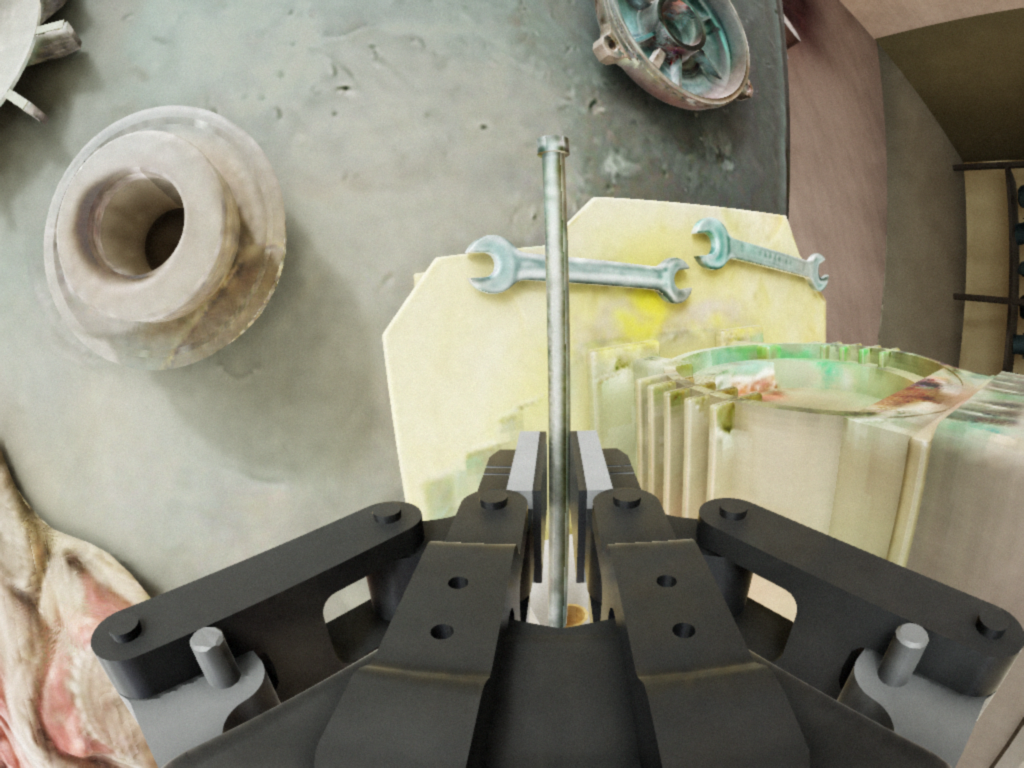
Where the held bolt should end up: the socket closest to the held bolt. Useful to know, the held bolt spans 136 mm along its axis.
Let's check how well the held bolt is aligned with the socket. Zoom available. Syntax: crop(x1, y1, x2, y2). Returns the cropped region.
crop(490, 530, 640, 680)
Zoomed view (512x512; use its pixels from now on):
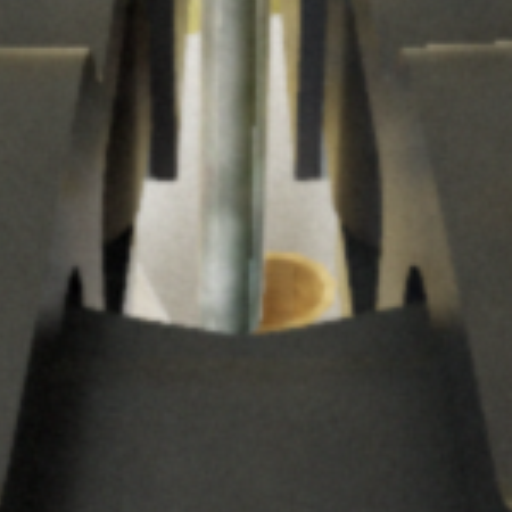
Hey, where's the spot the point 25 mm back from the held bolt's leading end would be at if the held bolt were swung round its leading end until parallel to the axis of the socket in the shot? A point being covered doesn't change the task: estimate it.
(215, 87)
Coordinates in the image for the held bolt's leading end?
(229, 319)
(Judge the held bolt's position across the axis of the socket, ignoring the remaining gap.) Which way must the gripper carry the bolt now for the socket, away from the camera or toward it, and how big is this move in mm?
Away from the camera, 5.8 mm.
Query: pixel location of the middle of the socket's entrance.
(268, 291)
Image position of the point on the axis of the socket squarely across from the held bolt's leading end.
(267, 277)
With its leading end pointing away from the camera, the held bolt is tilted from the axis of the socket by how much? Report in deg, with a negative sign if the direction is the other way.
-2
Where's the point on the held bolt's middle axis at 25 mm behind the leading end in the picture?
(233, 80)
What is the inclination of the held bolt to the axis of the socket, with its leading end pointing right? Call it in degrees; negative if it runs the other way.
-3
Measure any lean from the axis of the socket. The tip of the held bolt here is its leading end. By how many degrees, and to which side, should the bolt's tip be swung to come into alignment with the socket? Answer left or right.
3 degrees, right
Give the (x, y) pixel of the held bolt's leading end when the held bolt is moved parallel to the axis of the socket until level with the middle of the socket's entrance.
(230, 332)
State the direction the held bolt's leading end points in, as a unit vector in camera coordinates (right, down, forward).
[0.02, 0.99, 0.16]
